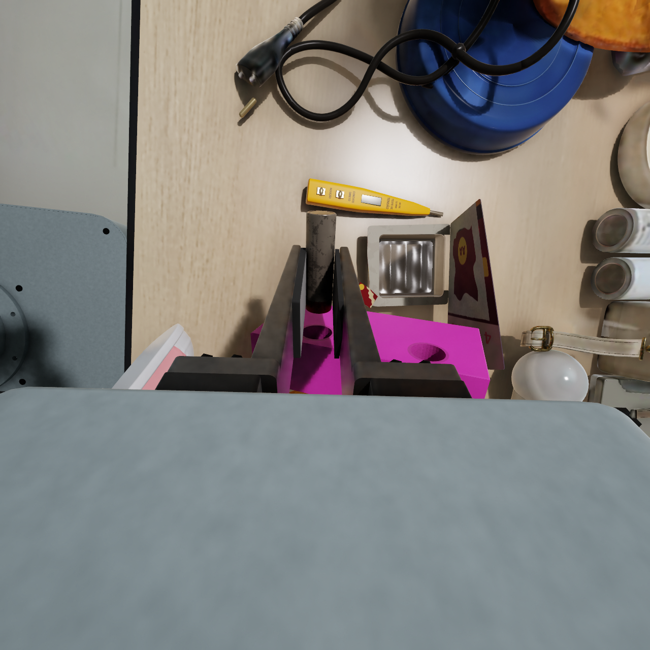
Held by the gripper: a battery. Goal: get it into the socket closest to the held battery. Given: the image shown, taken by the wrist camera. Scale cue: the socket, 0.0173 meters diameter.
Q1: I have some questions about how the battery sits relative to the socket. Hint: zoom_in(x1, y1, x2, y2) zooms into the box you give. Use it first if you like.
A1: zoom_in(230, 200, 390, 360)
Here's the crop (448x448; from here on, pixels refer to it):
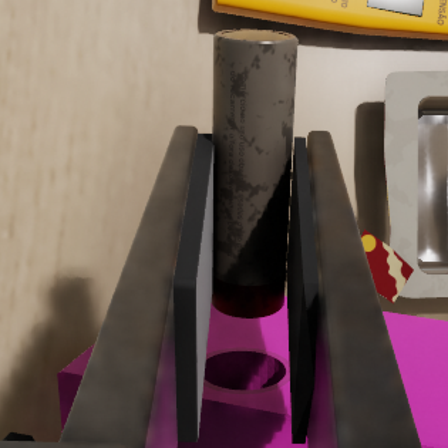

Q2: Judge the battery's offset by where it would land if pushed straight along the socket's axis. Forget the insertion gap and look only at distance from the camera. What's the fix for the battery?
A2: Move it away from the camera.

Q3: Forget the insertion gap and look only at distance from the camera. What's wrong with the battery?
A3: Too close to the camera.

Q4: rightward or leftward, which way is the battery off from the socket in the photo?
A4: rightward

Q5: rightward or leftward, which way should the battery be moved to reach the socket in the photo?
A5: leftward

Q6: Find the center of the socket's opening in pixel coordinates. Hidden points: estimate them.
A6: [243, 369]

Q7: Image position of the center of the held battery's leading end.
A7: [247, 309]

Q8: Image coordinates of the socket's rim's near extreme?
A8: [242, 390]

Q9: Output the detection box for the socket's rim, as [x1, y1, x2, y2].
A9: [199, 350, 285, 390]

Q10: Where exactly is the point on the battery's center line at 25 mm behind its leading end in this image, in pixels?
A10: [251, 182]

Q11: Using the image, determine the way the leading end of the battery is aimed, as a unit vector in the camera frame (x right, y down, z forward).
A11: [-0.04, 0.89, 0.46]

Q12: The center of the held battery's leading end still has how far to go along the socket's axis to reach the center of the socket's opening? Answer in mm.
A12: 14.0 mm

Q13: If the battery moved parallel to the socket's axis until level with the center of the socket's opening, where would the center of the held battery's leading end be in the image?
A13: [246, 374]

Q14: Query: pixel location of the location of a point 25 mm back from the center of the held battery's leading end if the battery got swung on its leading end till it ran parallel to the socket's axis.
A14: [249, 181]

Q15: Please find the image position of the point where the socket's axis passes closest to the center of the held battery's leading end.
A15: [244, 305]

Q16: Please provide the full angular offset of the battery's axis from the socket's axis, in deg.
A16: 2 deg
